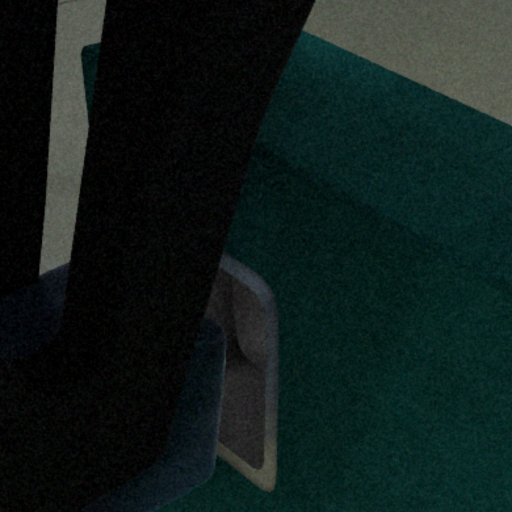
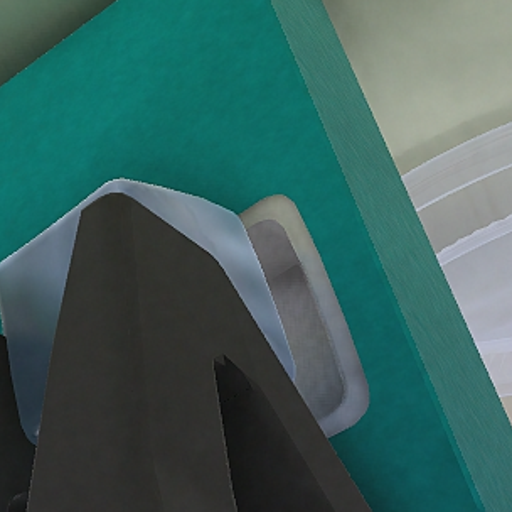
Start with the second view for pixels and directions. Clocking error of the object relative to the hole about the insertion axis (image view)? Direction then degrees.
CW 3 deg
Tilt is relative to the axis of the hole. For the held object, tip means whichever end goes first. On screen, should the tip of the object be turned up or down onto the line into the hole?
down
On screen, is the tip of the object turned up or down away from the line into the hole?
up
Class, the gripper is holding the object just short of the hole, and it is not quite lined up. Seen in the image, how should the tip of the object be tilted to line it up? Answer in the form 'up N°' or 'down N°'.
down 6°
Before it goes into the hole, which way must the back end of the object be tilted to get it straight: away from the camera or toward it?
The back end must be tilted 4° toward the camera.
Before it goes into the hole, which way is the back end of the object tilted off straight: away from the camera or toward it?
The back end is tilted 4° away from the camera.
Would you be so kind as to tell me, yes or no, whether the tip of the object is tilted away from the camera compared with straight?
No
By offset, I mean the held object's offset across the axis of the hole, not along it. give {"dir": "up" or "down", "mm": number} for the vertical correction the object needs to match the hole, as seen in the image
{"dir": "down", "mm": 0.6}
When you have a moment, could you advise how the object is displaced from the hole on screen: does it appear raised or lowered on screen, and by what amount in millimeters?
Raised, 0.6 mm
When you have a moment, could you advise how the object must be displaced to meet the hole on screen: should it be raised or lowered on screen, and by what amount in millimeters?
Lowered, 0.6 mm
